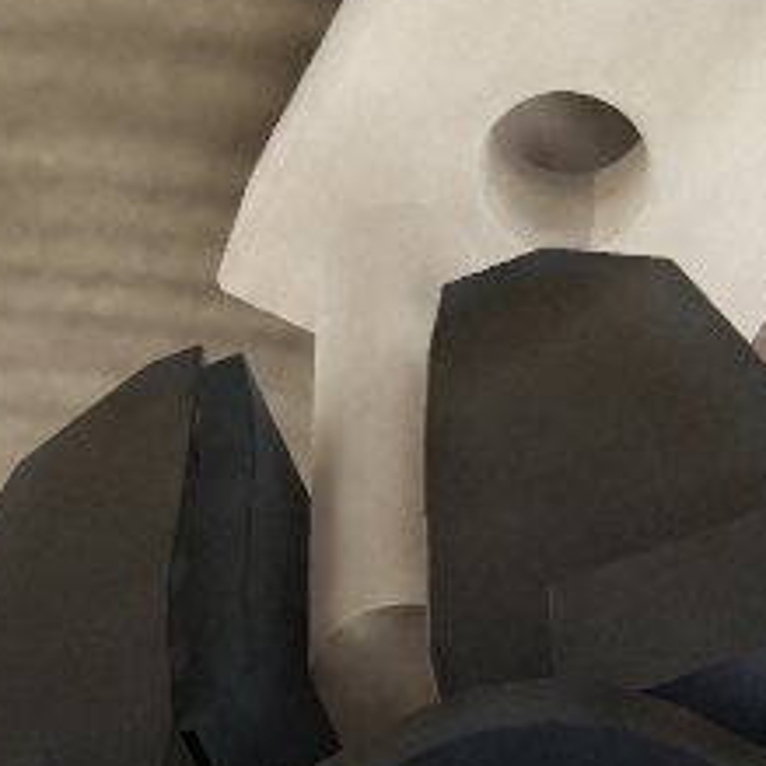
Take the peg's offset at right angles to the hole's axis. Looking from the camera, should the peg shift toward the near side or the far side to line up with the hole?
Near side

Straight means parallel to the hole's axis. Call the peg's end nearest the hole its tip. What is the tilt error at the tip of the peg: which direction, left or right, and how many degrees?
Left, 4.9°

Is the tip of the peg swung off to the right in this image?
No.

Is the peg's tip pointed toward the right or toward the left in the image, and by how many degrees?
Toward the left, 4.9°

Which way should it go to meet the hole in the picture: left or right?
Right

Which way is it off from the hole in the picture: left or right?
Left

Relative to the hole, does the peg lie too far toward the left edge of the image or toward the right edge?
It lies too far toward the left edge.
